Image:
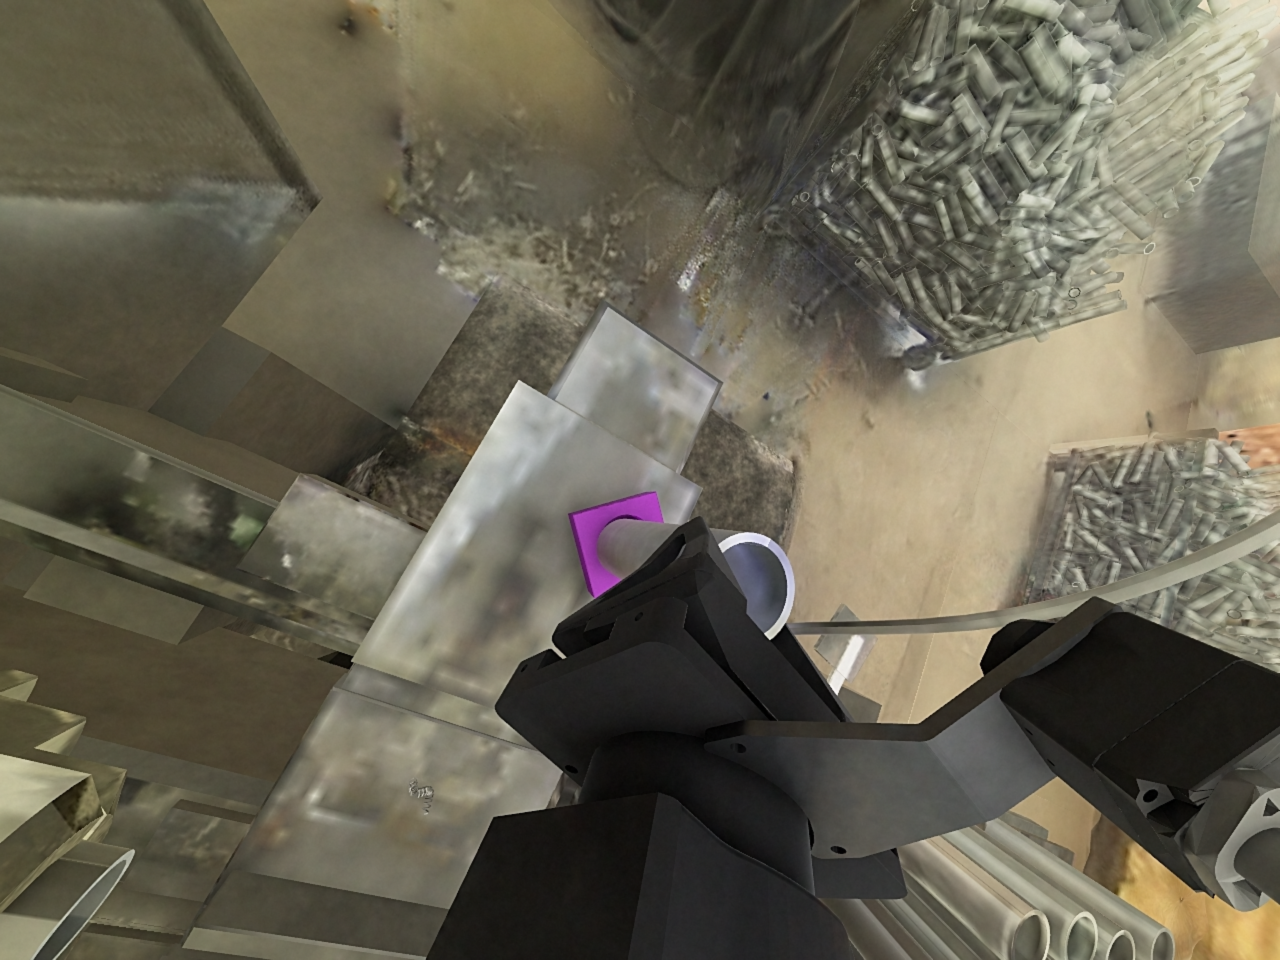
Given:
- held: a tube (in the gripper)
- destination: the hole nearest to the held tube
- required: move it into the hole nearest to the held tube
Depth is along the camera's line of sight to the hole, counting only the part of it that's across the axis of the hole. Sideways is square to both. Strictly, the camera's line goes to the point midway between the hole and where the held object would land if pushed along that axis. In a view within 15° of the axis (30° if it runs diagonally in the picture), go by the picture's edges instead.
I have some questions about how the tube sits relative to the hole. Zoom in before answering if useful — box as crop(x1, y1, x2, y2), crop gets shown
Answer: crop(580, 470, 690, 580)
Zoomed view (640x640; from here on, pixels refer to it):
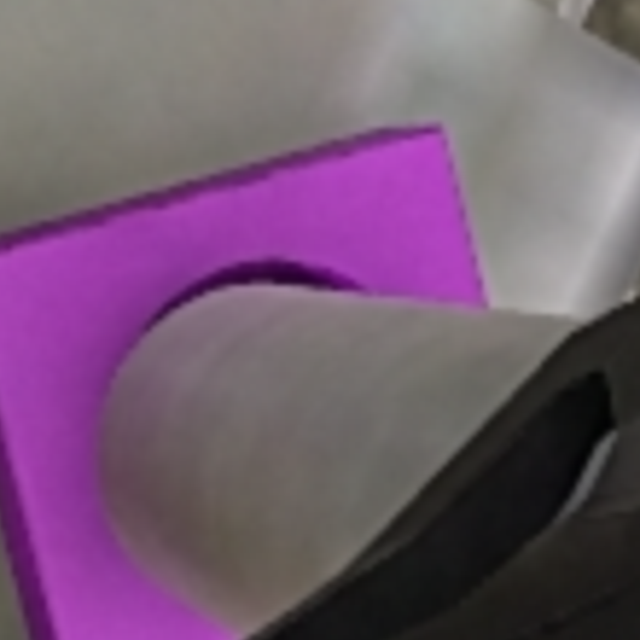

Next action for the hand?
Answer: Move the tube 4 mm toward the top of the picture and 2 mm further from the camera. Then push it straight in.

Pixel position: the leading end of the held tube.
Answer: x=258, y=449

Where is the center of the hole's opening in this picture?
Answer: x=273, y=425

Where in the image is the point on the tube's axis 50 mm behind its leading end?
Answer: x=385, y=493

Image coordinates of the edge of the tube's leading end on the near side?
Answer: x=108, y=391

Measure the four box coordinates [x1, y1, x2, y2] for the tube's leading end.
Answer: [95, 283, 412, 617]

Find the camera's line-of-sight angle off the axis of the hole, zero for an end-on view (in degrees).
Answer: 18°

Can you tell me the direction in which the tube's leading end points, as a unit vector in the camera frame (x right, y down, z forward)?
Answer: [-0.33, 0.06, 0.94]

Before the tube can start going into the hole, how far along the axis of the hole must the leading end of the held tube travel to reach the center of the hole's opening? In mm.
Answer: Can't tell exactly from this far: about 0 to 23 mm. A closer look would settle it.

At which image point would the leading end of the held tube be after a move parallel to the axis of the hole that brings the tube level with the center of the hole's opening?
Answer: x=251, y=446

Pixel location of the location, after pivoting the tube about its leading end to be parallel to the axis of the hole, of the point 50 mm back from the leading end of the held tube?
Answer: x=381, y=501
